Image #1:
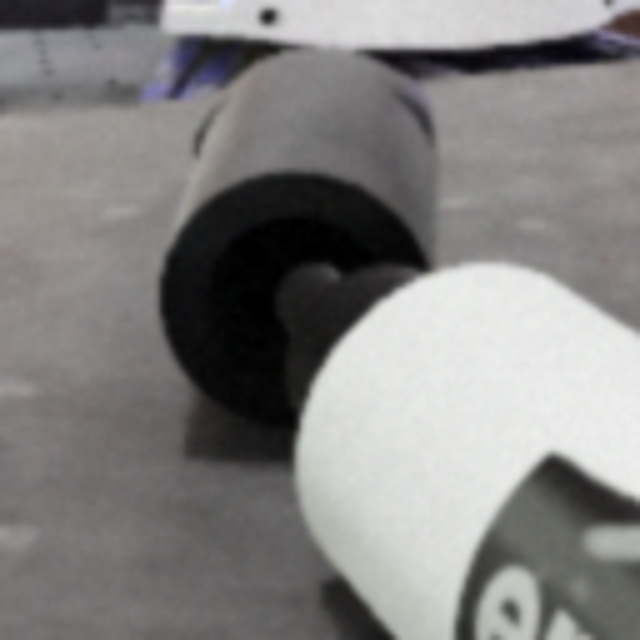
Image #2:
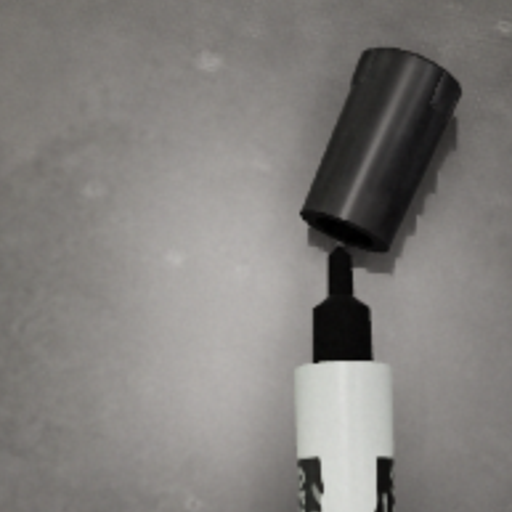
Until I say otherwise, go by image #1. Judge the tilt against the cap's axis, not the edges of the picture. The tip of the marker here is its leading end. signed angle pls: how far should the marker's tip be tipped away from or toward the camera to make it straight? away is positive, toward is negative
-5°
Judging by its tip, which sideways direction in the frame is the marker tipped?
Left
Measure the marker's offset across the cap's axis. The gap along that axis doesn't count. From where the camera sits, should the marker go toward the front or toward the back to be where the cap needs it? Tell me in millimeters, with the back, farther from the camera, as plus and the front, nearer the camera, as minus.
+2.0 mm
